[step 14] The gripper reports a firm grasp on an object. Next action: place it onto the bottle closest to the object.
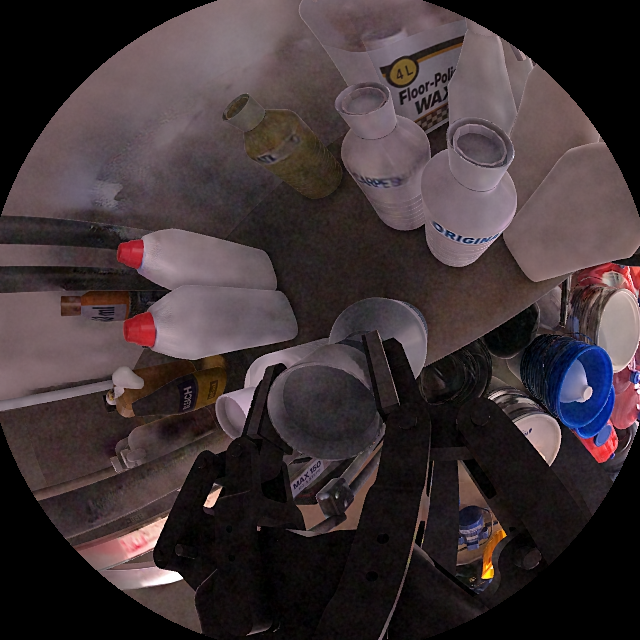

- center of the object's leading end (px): (338, 381)
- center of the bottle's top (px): (349, 368)
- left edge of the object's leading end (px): (300, 379)
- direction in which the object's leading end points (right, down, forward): [0.24, -0.15, 0.96]
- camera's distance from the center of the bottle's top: 13.3 cm
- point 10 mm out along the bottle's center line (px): (343, 373)
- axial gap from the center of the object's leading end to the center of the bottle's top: 23.4 mm
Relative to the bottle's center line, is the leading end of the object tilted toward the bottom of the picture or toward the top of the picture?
up
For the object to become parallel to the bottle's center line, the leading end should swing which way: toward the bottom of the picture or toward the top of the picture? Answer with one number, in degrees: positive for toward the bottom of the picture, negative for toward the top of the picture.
5
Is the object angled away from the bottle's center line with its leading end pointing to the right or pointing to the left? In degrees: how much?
left, 12 deg
